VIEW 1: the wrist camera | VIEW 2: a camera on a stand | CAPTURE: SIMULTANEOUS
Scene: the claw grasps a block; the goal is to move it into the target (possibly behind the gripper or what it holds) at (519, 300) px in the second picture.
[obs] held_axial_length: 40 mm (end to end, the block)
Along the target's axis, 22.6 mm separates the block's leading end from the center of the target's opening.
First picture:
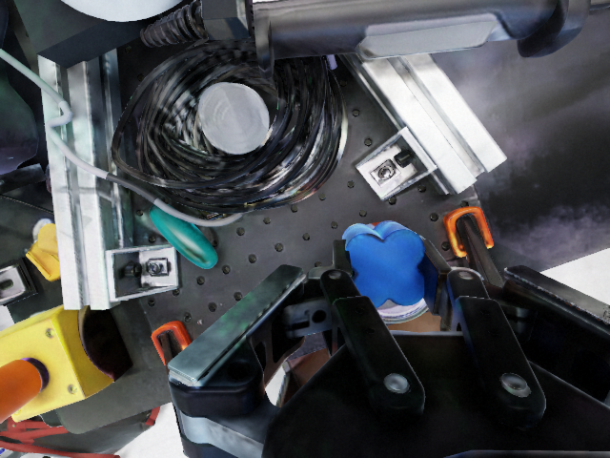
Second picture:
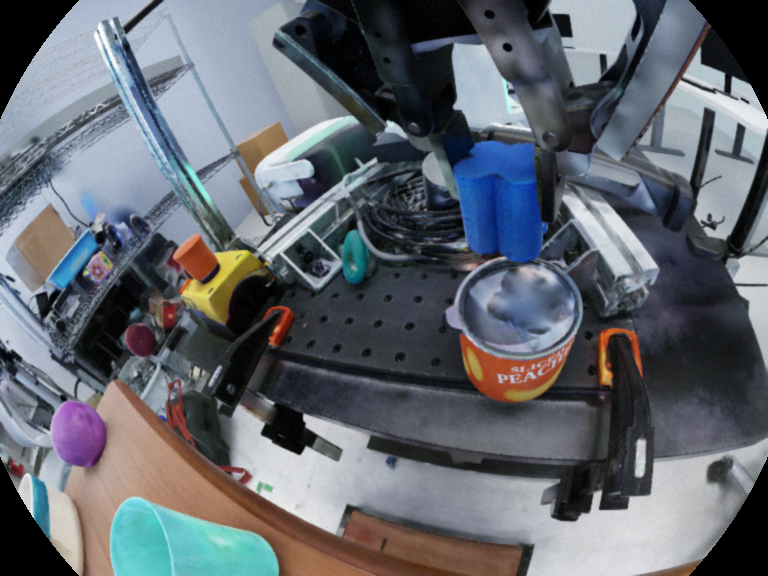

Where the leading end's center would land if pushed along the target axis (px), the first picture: (370, 247)
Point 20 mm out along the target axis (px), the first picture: (398, 284)
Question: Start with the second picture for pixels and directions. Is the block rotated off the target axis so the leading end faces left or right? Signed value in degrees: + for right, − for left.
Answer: 0.5
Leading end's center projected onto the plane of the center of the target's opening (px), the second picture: (508, 266)
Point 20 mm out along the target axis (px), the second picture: (521, 270)
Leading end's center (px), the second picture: (508, 232)
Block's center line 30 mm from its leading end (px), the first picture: (382, 265)
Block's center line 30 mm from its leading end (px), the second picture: (505, 178)
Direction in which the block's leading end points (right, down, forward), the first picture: [0.08, -0.13, 0.99]
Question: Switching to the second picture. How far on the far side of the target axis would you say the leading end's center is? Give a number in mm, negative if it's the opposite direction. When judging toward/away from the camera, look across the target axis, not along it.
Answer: 23.0
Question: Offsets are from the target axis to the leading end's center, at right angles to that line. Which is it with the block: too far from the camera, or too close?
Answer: Too far from the camera, 23.0 mm.
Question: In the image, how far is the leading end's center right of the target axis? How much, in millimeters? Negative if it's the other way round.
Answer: -6.6
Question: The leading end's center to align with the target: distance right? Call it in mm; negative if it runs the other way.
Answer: 6.6
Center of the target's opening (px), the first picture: (391, 276)
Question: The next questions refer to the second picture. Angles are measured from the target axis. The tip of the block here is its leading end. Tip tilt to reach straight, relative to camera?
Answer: 1.9° toward the camera.
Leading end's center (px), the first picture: (374, 253)
